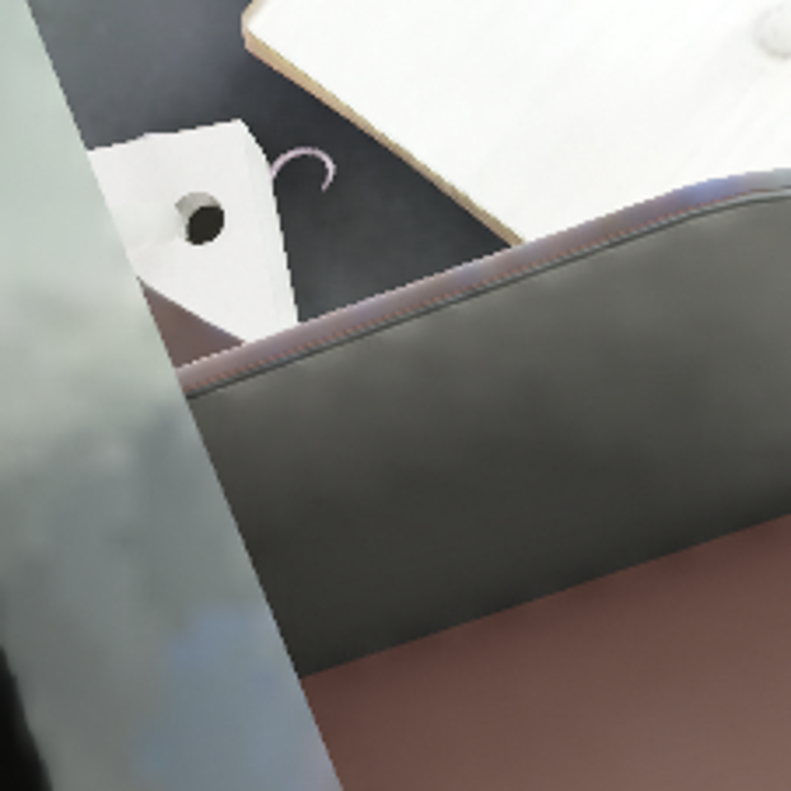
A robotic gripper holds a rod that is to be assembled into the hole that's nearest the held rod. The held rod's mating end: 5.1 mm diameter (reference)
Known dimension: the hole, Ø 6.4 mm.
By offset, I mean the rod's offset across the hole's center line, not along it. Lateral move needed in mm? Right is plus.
4.4 mm

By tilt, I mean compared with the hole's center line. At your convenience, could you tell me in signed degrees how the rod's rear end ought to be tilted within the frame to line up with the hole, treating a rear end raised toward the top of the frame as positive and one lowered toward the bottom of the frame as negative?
+5.9°

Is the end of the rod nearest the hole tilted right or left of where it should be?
left

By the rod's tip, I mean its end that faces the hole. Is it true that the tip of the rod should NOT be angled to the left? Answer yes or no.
yes

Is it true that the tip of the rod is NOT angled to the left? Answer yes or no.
no
